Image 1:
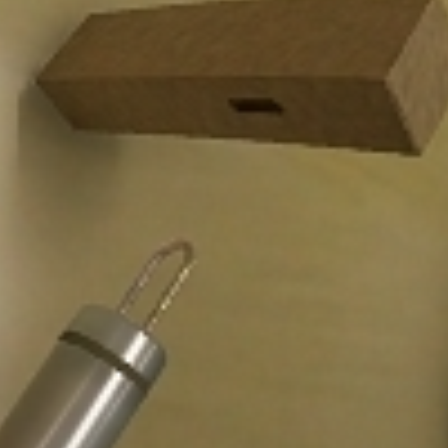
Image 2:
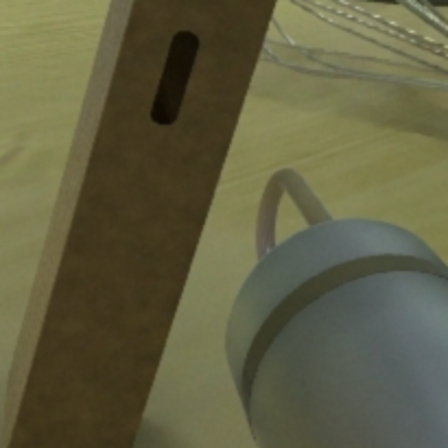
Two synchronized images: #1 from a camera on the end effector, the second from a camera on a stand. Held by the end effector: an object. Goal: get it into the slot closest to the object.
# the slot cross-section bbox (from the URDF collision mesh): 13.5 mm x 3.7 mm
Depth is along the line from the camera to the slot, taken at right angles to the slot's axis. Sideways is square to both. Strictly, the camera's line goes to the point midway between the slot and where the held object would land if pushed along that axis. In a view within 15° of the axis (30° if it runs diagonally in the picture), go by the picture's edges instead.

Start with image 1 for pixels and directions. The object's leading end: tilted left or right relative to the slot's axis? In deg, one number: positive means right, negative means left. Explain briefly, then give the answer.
Leading end at (185,240)
30 mm back along its center line: (99,371)
If it were straight, that would be at (96,368)
The difference has a component of 4.2 px right
At about 5.56 px/mm, that's 4.2 / 5.56 = 0.8 mm
Its rear end leans asin(0.8 / 30) = 2° that way, so its leading end points left
Answer: -2

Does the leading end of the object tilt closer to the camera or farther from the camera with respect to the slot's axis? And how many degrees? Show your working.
If it were straight, the object would be seen about 67° from end-on
It's seen about 70° from end-on
Its rear end leans 70 - 67 = 3° farther from the camera, so its leading end points closer to the camera
Answer: 3 degrees closer

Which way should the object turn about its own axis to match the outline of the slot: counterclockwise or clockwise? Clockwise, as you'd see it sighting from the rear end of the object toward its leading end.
clockwise

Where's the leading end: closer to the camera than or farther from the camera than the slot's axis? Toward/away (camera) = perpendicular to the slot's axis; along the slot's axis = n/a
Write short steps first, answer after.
Image 1: leading end at (185,240), slot at (256,106)
Image 2: leading end at (266,201), slot at (174,78)
Let g be the gap along the axis, d the offset away from image 1's camera, and s the offset to the right in image 1
s ≈ 3.4 mm
In image 1 it looks 28.4 mm out along the axis: 0.84 g + 0.55 d - 0.01 s = 28.4
In image 2 it looks 15.5 mm out along the axis: 0.32 g + 0.95 d - 0.02 s = 15.5
Solving: g = 29.7 mm, d = 6.4 mm
Answer: farther
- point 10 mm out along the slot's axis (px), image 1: (231,142)
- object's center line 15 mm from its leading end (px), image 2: (312,278)
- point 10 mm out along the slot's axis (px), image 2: (185,102)
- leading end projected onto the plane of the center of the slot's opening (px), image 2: (216,109)
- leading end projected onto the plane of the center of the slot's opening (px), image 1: (260,130)
